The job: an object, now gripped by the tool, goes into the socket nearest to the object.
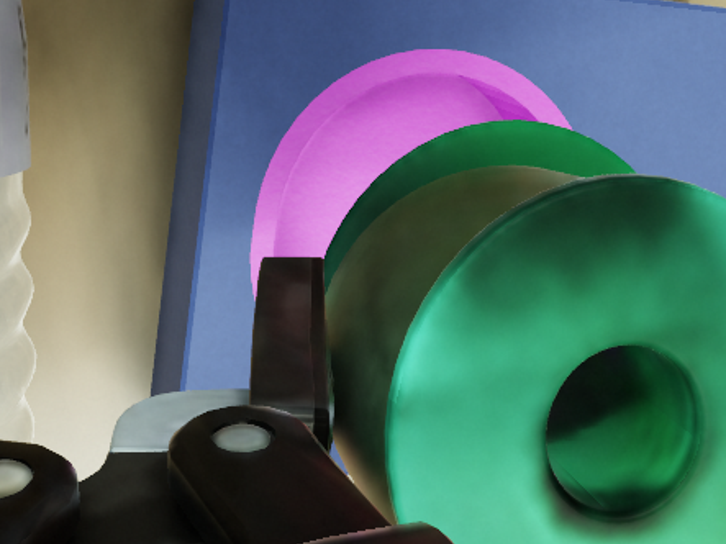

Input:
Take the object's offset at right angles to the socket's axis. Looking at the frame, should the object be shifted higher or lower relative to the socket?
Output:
Lower

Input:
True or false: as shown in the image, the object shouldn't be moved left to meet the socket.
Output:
True

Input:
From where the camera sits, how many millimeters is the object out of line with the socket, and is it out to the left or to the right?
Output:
8.2 mm, to the left

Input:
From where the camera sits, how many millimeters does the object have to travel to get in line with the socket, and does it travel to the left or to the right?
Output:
8.2 mm, to the right
